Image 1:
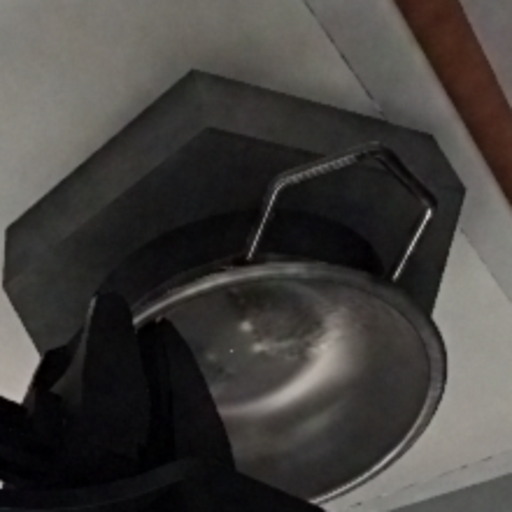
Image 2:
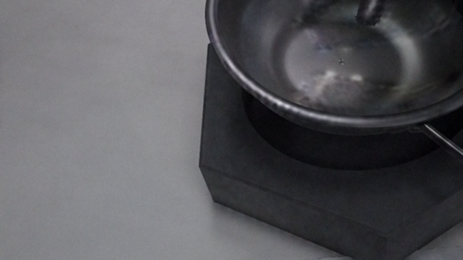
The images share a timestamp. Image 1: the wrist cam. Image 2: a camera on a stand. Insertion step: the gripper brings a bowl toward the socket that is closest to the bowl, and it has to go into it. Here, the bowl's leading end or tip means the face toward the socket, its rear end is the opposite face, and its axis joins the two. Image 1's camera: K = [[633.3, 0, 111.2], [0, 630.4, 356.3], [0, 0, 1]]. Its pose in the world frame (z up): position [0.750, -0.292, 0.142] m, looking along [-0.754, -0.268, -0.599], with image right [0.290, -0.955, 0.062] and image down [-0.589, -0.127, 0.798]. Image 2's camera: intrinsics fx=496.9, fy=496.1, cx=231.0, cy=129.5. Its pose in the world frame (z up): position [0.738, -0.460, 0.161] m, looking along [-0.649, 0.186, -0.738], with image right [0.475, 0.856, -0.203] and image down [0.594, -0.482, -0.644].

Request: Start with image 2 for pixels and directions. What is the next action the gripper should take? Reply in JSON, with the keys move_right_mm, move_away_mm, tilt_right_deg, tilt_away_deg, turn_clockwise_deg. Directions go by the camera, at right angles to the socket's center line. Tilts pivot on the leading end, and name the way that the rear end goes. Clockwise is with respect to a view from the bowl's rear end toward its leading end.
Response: {"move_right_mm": 4.1, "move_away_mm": -3.2, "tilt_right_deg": -9, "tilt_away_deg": 6, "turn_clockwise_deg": 0}
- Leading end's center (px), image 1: [232, 347]
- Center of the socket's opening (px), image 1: [232, 324]
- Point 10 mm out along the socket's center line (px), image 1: [238, 351]
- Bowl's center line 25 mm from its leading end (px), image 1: [250, 409]
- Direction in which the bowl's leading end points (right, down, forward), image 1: [-0.05, -0.67, 0.74]
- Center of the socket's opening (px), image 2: [353, 77]
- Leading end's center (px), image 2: [341, 63]
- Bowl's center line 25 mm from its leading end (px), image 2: [350, 13]
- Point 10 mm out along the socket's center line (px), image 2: [352, 57]
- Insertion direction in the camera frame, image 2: [0.20, 0.64, 0.74]
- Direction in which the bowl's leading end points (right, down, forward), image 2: [0.06, 0.56, 0.83]
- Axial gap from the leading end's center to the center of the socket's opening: 4.7 mm
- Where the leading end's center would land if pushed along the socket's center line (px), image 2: [342, 72]
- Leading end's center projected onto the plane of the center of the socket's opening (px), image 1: [229, 335]
